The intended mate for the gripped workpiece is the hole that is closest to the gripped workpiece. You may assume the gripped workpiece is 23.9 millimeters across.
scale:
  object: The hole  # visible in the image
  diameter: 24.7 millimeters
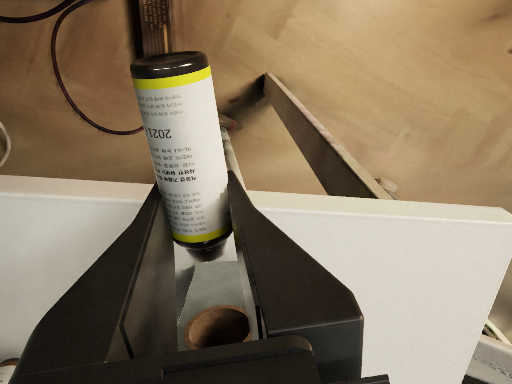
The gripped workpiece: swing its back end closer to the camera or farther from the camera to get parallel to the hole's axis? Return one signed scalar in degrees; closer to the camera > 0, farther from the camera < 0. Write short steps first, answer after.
If it were straight, the gripped workpiece would be seen about 60° from end-on
It's seen about 56° from end-on
Its back end leans 60 - 56 = 4° closer to the camera, so its leading end points farther from the camera
Answer: -4
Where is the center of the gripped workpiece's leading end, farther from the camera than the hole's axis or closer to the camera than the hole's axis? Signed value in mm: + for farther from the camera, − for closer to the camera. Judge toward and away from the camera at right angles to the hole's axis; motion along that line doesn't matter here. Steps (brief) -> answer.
Leading end at [207, 249], hole at [219, 328]
Gap along the axis ≈ 34.7 mm
Pushed straight in, it lands at [219, 321]
Its miss has a component of 6.7 px farther from the camera
Scale that way ≈ 1.67 px/mm
Offset = 6.7 / 1.67 = 4.0 mm
Answer: 4.0
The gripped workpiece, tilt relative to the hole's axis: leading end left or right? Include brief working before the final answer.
Leading end at [207, 249]
50 mm back along its center line: [181, 121]
If it were straight, that would be at [186, 119]
The difference has a component of 5.3 px left
At about 3.1 px/mm, that's 5.3 / 3.1 = 1.7 mm
Its back end leans asin(1.7 / 50) = 2° that way, so its leading end points right
Answer: Right
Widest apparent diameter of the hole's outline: 62 px
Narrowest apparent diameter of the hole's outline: 42 px
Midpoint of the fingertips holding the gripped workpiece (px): [200, 188]
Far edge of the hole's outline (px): [216, 309]
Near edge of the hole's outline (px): [223, 350]
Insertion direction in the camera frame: [0.09, 0.91, 0.40]
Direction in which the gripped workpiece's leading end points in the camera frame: [0.11, 0.88, 0.45]
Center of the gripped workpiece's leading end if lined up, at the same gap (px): [207, 254]
